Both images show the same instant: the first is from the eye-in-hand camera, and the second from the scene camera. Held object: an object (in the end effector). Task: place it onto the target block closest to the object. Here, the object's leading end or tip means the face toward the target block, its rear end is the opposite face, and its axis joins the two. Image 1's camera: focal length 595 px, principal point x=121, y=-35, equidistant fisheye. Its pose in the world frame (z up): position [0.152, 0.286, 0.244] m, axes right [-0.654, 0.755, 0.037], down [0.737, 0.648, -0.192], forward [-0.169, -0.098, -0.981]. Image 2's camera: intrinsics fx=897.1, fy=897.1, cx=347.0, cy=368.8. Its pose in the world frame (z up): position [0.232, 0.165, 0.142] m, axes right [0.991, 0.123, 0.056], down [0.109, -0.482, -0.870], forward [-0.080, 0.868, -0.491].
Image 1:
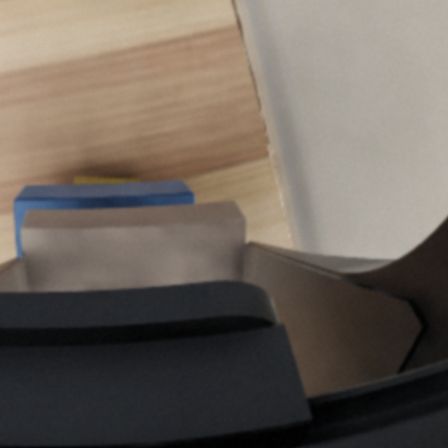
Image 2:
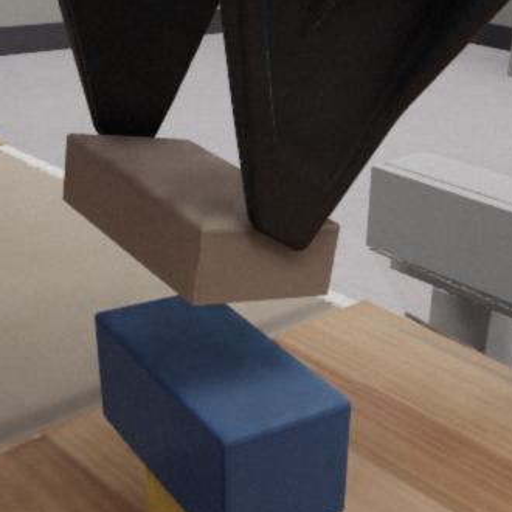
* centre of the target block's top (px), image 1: x=105, y=239
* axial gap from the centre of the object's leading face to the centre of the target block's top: 21 mm
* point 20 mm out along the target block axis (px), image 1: x=106, y=256
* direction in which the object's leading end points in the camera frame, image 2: [-0.18, 0.90, 0.41]
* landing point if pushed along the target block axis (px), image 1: x=129, y=233
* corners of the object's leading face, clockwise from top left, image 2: x=60, y=198, x=182, y=198, x=330, y=295, x=192, y=306

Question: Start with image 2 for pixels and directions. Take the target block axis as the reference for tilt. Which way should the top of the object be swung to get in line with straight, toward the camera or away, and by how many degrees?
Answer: Toward the camera, 4°

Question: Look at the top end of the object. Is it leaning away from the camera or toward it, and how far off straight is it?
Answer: Away from the camera, 4 degrees

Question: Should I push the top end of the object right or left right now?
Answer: Left

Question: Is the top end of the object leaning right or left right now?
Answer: Right
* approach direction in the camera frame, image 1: [-0.04, 0.19, 0.98]
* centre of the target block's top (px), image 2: x=214, y=352
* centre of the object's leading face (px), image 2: x=186, y=243
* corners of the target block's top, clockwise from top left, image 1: x=12, y=198, x=195, y=191, x=197, y=274, x=17, y=280
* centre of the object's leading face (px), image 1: x=133, y=251

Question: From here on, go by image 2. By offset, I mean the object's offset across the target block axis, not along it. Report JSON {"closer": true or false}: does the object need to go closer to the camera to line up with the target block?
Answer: {"closer": true}

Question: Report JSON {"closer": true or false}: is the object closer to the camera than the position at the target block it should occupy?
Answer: {"closer": false}
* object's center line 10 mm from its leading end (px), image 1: x=135, y=266
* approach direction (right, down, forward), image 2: [-0.06, 0.87, 0.49]
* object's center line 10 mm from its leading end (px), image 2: x=192, y=194
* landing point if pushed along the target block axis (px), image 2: x=189, y=338

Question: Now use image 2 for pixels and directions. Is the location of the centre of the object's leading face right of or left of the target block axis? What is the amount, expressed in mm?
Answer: 5 mm left

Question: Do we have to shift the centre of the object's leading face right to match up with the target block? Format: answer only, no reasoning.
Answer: yes
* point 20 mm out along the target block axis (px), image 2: x=212, y=260

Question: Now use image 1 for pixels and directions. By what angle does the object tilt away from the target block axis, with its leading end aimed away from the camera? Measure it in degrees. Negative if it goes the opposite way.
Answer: -9

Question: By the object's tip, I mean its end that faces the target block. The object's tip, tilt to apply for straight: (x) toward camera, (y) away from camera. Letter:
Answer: y
